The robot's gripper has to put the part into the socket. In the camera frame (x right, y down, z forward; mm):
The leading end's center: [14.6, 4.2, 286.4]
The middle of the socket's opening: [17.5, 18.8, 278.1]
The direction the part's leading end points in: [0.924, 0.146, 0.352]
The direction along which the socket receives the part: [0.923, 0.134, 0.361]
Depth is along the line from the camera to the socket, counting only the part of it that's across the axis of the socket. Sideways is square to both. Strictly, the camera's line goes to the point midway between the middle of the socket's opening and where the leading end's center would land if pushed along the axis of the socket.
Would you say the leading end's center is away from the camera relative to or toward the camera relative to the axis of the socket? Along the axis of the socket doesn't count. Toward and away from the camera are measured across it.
Away

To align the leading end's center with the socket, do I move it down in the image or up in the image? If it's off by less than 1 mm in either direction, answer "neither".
Down

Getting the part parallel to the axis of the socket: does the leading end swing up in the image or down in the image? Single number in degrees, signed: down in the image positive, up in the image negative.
-1

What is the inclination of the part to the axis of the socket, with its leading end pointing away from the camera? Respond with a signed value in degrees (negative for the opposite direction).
0
